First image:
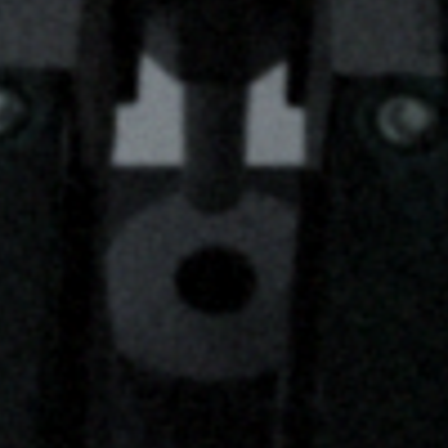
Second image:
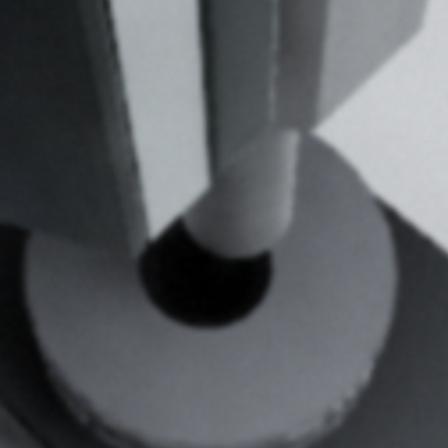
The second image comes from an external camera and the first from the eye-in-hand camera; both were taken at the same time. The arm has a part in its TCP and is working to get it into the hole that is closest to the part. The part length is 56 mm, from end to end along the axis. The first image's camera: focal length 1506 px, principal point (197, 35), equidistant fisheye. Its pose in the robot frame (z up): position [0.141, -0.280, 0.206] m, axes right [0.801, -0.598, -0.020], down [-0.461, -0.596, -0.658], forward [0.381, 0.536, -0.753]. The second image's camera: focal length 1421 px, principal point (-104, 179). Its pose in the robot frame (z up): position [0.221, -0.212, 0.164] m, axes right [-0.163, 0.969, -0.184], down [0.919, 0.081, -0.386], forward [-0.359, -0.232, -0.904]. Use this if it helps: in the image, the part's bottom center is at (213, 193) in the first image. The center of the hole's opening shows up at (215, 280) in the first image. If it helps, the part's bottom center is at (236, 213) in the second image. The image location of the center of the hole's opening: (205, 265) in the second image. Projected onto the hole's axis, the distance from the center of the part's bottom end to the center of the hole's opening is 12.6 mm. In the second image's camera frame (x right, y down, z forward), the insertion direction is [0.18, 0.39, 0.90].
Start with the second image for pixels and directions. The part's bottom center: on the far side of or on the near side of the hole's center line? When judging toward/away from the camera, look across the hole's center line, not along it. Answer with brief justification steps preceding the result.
The second image: bottom at (236, 213), hole at (205, 265)
The first image: bottom at (213, 193), hole at (215, 280)
Let g be the gap along the axis, d the offset away from the second image's camera, and s the offset to the right in the second image
s ≈ 1.7 mm
In the second image it looks 3.0 mm out along the axis: 0.33 g + 0.94 d - 0.02 s = 3.0
In the first image it looks 8.4 mm out along the axis: 0.53 g - 0.52 d + 0.67 s = 8.4
Solving: g = 12.5 mm, d = -1.2 mm
So: Near side
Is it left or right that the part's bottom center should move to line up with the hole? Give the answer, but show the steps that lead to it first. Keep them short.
Bottom at (236, 213), hole at (205, 265)
Gap along the axis ≈ 12.6 mm
Pushed straight in, it lands at (230, 284)
Its miss has a component of 26.2 px right
Scale that way ≈ 15.7 px/mm
Offset = 26.2 / 15.7 = 1.7 mm
So: Left
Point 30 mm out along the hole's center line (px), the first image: (212, 97)
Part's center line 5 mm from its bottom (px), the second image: (236, 179)
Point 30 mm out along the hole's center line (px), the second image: (213, 50)
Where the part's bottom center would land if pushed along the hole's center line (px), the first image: (214, 263)
